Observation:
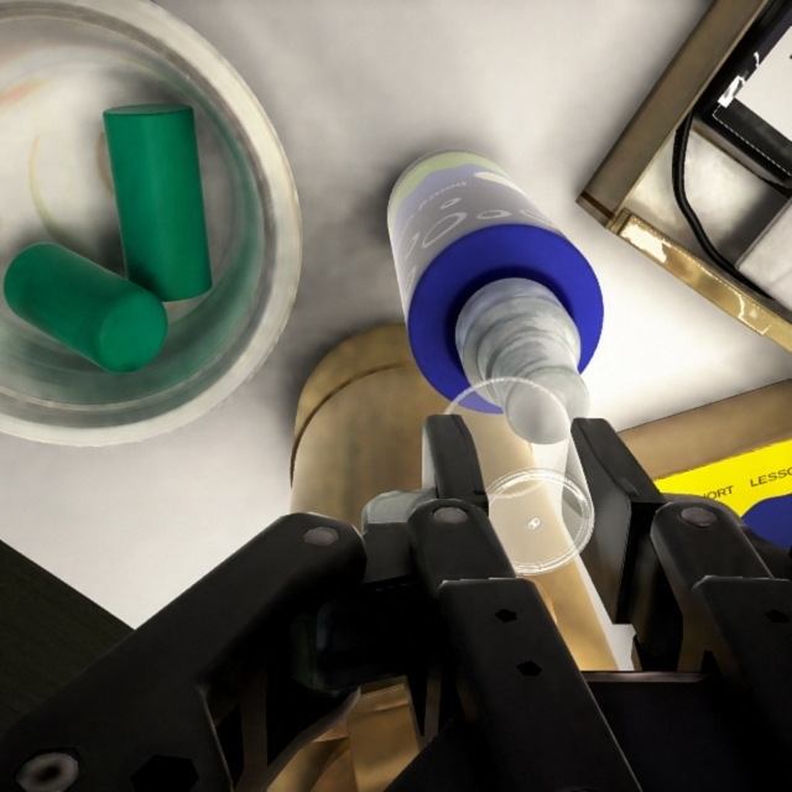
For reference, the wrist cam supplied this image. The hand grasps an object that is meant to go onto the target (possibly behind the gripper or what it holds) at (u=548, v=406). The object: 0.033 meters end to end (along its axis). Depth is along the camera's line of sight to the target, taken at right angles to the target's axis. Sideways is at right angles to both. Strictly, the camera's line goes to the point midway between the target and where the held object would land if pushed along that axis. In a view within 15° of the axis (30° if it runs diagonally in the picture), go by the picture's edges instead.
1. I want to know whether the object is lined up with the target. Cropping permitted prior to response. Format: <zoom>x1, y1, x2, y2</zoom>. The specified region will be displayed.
<zoom>380, 300, 640, 560</zoom>
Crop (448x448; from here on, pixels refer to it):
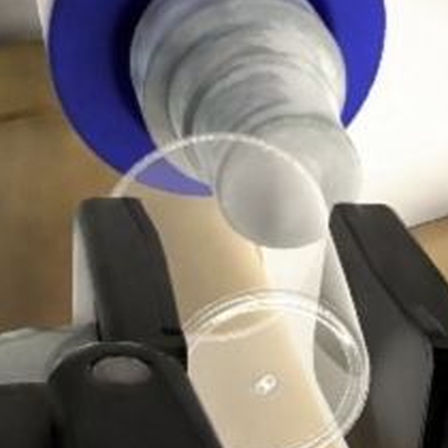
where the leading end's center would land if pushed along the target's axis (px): [211, 233]
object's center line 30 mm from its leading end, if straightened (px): [259, 369]
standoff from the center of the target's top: 1 mm
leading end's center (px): [213, 238]
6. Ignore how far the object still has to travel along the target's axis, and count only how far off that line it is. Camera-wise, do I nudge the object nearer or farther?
nearer
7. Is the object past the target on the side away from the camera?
Yes
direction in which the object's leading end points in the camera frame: [-0.05, -0.40, 0.92]
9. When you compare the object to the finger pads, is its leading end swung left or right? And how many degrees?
0°
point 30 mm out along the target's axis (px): [350, 306]
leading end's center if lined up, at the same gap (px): [292, 189]
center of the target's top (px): [290, 184]
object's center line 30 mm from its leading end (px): [259, 369]
